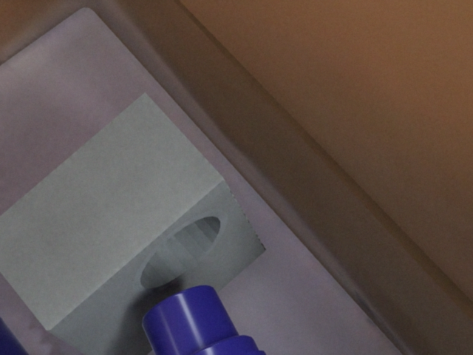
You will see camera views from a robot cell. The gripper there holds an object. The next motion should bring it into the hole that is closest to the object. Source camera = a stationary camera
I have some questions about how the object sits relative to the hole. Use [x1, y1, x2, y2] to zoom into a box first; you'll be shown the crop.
[20, 125, 250, 355]
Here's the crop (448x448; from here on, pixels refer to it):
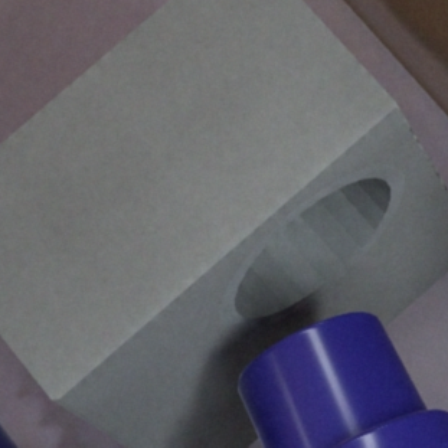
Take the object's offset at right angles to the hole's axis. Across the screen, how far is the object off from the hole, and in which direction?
11.0 mm to the left
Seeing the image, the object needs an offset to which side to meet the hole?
The right
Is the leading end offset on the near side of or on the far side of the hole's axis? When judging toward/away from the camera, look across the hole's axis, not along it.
Far side
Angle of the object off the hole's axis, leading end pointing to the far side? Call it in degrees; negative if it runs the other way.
-3
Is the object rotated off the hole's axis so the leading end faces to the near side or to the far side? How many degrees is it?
3° to the near side
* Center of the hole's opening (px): (313, 249)
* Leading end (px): (305, 348)
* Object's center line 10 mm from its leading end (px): (333, 405)
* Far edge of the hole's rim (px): (334, 275)
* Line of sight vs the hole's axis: 70°
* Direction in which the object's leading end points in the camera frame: [-0.44, -0.84, 0.32]
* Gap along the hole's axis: 10.8 mm
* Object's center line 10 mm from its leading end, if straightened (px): (346, 395)
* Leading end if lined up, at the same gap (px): (356, 298)
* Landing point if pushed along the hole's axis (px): (263, 298)
